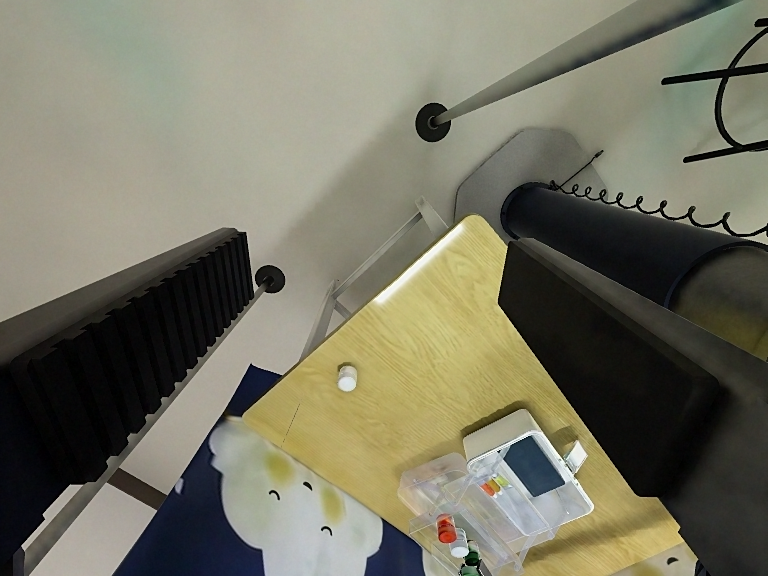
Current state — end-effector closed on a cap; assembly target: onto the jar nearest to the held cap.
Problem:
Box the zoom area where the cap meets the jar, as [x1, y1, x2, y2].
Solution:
[410, 476, 510, 576]
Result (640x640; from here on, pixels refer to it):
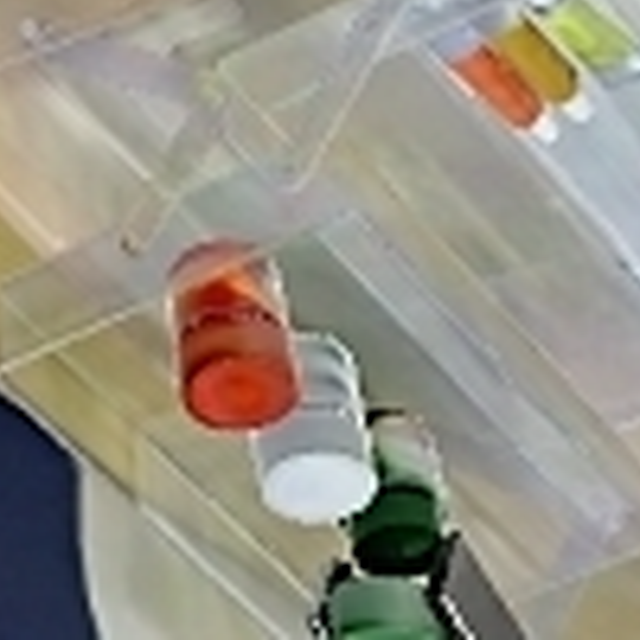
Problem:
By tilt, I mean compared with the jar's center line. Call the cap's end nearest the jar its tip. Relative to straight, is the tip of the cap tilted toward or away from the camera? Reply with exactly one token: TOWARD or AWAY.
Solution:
TOWARD
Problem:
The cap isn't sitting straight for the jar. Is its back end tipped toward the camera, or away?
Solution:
Away
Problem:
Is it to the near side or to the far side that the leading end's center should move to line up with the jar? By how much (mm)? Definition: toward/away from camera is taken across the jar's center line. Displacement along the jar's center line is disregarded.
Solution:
Can't tell exactly from this view: probably between 6.0 mm to the near side and 7.0 mm to the far side. I'd look again from closer, or from another side.
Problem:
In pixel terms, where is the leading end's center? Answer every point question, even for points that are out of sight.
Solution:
[388, 598]
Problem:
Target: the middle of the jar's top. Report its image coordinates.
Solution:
[400, 552]
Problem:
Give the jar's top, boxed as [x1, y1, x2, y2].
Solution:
[352, 523, 448, 580]
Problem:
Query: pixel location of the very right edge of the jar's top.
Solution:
[448, 545]
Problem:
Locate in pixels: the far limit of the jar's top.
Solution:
[406, 580]
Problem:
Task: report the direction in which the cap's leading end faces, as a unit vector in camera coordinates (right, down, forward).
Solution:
[0.10, -0.56, 0.82]
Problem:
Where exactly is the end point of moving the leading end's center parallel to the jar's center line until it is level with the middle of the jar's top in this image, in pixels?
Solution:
[377, 544]
